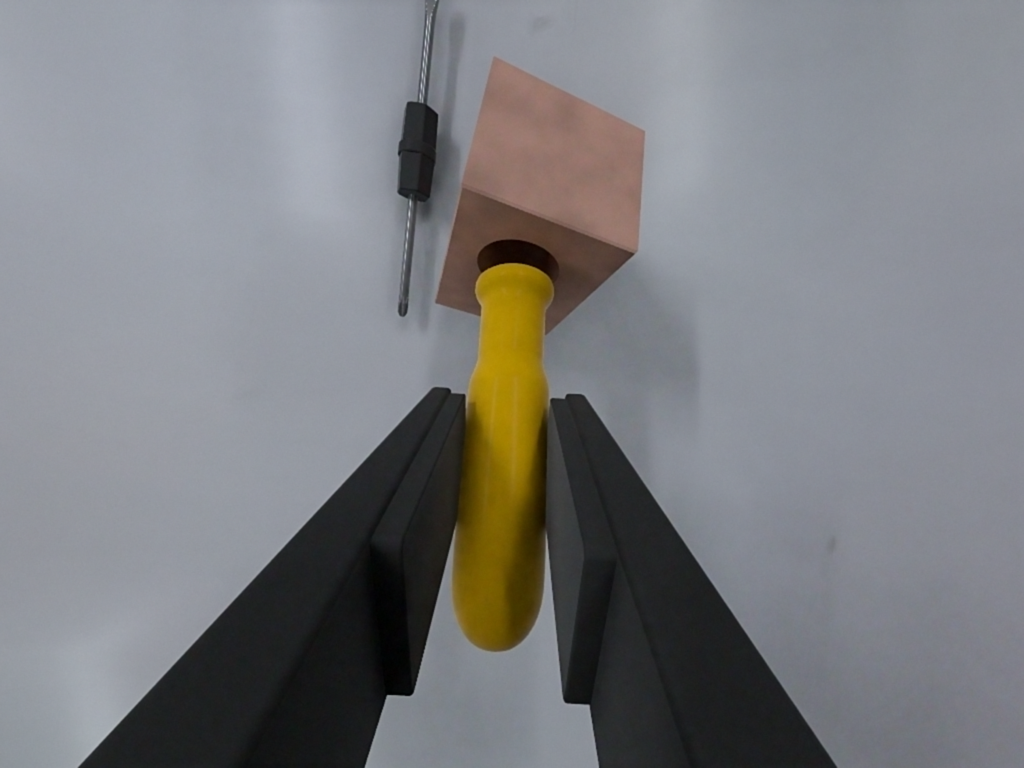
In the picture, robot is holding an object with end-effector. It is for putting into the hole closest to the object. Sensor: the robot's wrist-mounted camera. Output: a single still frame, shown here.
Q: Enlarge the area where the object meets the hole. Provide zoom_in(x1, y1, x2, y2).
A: zoom_in(310, 200, 740, 630)
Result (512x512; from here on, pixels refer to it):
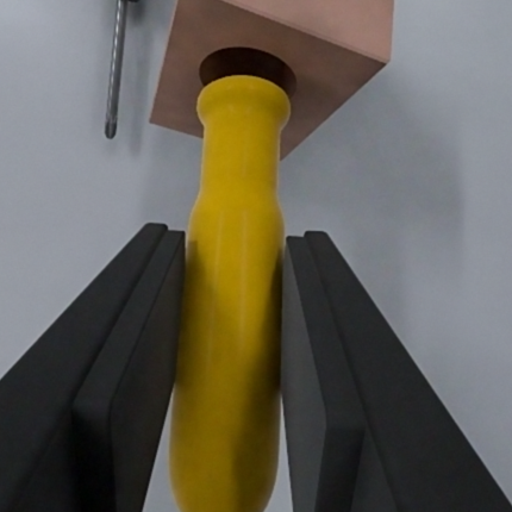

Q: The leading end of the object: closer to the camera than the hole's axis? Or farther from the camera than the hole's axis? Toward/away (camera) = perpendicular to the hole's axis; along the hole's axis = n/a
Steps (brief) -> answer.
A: Leading end at (244, 101), hole at (247, 81)
Gap along the axis ≈ 3.6 mm
Pushed straight in, it lands at (246, 86)
Its miss has a component of 5.1 px farther from the camera
Scale that way ≈ 2.87 px/mm
Offset = 5.1 / 2.87 = 1.8 mm
=> farther

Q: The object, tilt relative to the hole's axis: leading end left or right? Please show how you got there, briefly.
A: Leading end at (244, 101)
50 mm back along its center line: (229, 352)
If it were straight, that would be at (200, 349)
The difference has a component of 29.2 px right
At about 5.78 px/mm, that's 29.2 / 5.78 = 5.1 mm
Its rear end leans asin(5.1 / 50) = 6° that way, so its leading end points left
=> left

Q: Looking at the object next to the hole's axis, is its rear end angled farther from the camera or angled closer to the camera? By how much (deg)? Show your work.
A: If it were straight, the object would be seen about 57° from end-on
It's seen about 57° from end-on
Its rear end leans 57 - 57 = 0°
=> 0 deg

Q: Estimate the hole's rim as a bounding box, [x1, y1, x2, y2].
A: [199, 46, 296, 109]

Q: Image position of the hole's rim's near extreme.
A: (253, 48)

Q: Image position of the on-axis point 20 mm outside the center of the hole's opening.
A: (232, 169)

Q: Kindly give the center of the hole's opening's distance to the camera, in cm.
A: 9.0 cm

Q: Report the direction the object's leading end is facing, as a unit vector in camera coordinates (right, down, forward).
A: [0.05, -0.95, 0.30]

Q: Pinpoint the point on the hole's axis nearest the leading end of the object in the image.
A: (245, 96)

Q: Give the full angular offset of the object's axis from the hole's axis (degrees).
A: 6
